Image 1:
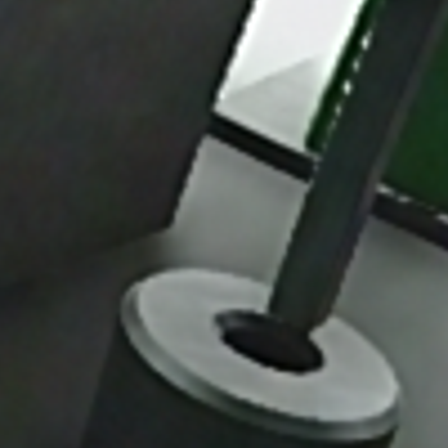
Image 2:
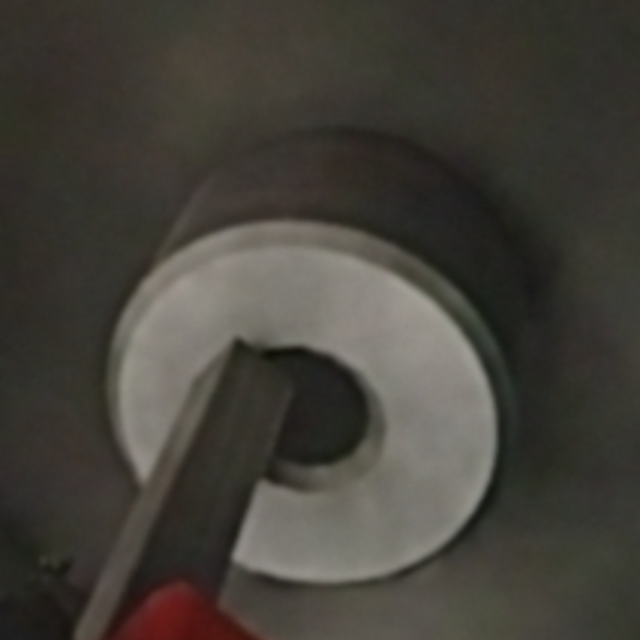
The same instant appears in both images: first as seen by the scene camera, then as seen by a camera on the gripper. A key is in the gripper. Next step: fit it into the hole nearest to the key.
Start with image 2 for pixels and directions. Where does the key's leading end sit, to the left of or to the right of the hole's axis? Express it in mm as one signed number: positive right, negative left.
-7
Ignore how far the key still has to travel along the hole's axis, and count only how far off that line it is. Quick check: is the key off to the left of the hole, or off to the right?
It's off to the left.
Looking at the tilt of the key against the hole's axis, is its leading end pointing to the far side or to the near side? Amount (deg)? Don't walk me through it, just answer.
1.3° to the near side
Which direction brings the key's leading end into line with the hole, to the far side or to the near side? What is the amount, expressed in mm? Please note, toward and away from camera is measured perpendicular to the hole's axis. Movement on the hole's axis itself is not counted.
3 mm to the far side
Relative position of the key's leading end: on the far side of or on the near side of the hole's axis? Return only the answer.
Near side
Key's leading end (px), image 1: x=295, y=318
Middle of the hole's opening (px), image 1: x=268, y=341
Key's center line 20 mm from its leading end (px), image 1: x=340, y=197
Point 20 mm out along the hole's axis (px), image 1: x=316, y=217
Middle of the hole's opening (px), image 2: x=302, y=420
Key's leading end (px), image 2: x=244, y=379
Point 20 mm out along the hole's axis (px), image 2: x=267, y=531
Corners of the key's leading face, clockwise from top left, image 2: x=237, y=331, x=297, y=379, x=251, y=426, x=192, y=379
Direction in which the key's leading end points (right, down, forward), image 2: [0.24, -0.35, 0.91]
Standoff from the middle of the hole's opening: 2 mm
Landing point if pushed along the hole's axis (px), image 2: x=248, y=371
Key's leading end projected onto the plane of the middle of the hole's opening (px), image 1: x=291, y=328
